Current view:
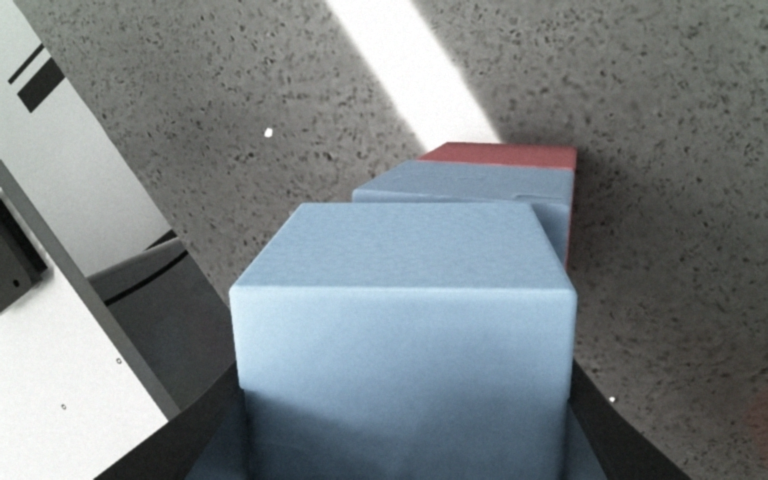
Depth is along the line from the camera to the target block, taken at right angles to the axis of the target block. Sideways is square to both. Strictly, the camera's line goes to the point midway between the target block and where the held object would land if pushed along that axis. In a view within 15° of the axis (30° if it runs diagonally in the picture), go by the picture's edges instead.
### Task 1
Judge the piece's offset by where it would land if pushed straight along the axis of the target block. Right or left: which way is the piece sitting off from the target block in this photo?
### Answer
left

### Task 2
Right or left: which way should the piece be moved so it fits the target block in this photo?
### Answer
right

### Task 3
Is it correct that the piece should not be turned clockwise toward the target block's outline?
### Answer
No

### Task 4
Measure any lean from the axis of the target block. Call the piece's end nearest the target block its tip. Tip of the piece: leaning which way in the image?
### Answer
Left
